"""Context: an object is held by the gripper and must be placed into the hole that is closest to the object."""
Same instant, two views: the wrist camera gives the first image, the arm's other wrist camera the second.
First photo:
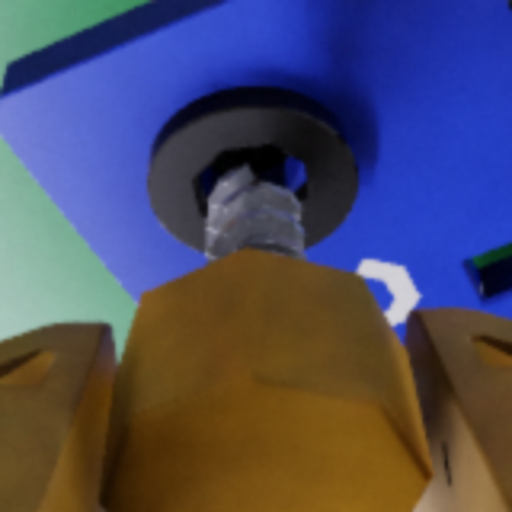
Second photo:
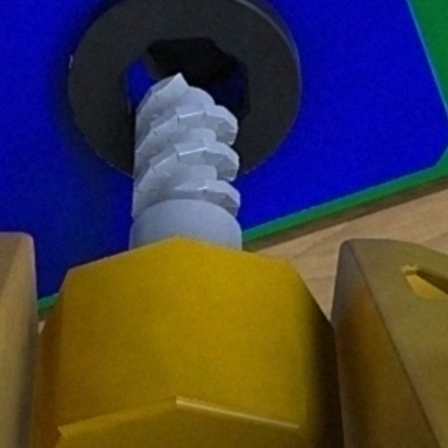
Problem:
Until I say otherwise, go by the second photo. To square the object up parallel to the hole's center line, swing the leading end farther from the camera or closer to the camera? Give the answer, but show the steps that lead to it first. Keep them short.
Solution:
Leading end at (185,106)
30 mm back along its center line: (185,344)
If it were straight, that would be at (183,294)
The difference has a component of 54.6 px farther from the camera
At about 8.89 px/mm, that's 54.6 / 8.89 = 6.1 mm
Its rear end leans asin(6.1 / 30) = 12° that way, so its leading end points closer to the camera
Answer: farther
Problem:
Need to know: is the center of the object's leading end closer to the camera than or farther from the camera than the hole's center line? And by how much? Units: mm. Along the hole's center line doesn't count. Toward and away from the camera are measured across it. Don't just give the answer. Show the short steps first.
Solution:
The second photo: leading end at (185,106), hole at (185,94)
The first photo: leading end at (253,200), hole at (253,190)
Let g be the gap along the axis, d the offset away from the second photo's camera, and s the offset to the right in the second photo
s ≈ 0.1 mm
In the second photo it looks 1.3 mm out along the axis: 0.51 g + 0.86 d = 1.3
In the first photo it looks 1.1 mm out along the axis: 0.68 g - 0.74 d - 0.01 s = 1.1
Solving: g = 2.0 mm, d = 0.3 mm
Answer: 0.3 mm farther
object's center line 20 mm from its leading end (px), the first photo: (257,308)
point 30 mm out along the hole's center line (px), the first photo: (264,406)
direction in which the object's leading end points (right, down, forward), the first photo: [0.02, -0.34, 0.94]
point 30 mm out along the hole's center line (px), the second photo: (182,277)
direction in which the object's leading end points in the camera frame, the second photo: [0.01, -0.77, 0.63]
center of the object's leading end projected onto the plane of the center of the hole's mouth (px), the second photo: (185,96)
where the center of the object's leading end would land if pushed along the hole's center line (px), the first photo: (252,188)
